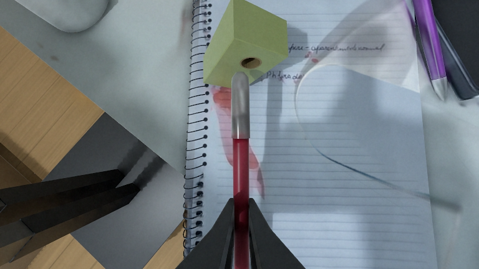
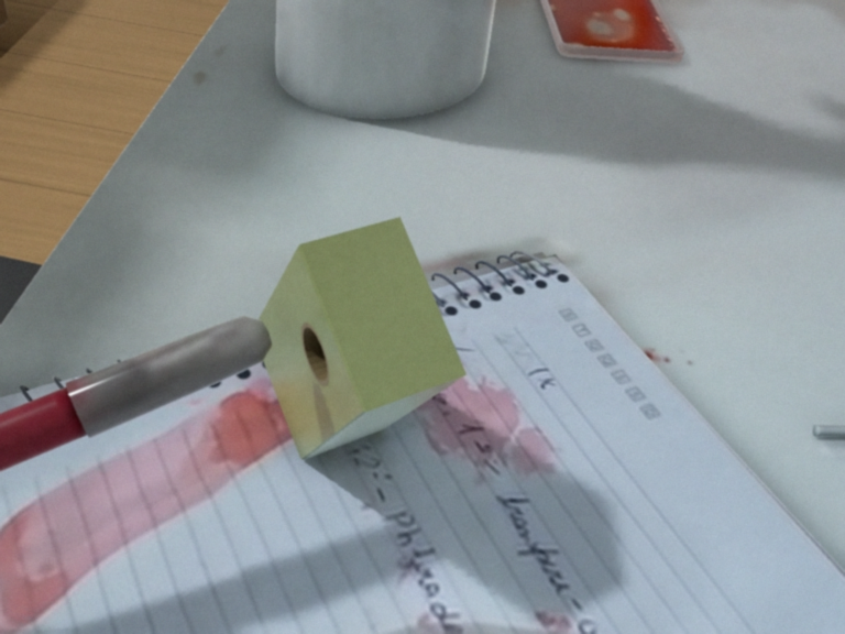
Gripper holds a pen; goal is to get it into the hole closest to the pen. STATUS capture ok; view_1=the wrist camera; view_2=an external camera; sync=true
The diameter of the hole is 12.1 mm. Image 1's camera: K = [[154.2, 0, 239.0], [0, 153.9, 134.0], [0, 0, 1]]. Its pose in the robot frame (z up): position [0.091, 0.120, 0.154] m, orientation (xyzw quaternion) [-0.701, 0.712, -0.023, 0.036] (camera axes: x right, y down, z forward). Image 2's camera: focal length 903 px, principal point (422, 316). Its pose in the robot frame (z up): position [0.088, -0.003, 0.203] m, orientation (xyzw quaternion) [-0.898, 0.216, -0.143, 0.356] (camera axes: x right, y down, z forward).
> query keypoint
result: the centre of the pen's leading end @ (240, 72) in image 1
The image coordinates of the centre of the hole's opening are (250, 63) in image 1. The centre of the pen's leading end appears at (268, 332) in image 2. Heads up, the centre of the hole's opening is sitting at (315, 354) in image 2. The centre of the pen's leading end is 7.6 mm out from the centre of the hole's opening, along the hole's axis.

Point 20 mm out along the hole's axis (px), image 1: (251, 93)
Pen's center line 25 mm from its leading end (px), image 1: (240, 113)
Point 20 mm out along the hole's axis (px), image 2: (225, 384)
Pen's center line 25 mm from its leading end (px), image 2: (154, 379)
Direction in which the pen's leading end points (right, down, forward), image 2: [0.88, -0.38, 0.30]
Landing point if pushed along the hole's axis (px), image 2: (302, 321)
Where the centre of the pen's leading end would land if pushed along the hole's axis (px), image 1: (240, 60)
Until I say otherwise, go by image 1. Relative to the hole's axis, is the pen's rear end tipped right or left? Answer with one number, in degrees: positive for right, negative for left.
-1
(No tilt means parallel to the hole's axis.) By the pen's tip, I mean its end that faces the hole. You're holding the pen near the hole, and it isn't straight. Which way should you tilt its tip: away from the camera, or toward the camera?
away
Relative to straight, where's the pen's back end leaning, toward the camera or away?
It's leaning away from the camera.
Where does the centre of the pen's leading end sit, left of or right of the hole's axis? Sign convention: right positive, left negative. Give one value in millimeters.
-7
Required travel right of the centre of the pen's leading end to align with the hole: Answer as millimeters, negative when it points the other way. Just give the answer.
7
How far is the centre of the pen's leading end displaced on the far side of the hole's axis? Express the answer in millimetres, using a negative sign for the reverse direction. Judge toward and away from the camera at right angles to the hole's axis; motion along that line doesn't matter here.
-4
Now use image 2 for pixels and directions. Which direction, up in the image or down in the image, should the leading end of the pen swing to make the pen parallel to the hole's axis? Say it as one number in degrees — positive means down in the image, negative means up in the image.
5
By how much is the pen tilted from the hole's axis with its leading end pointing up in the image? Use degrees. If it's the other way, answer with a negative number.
5
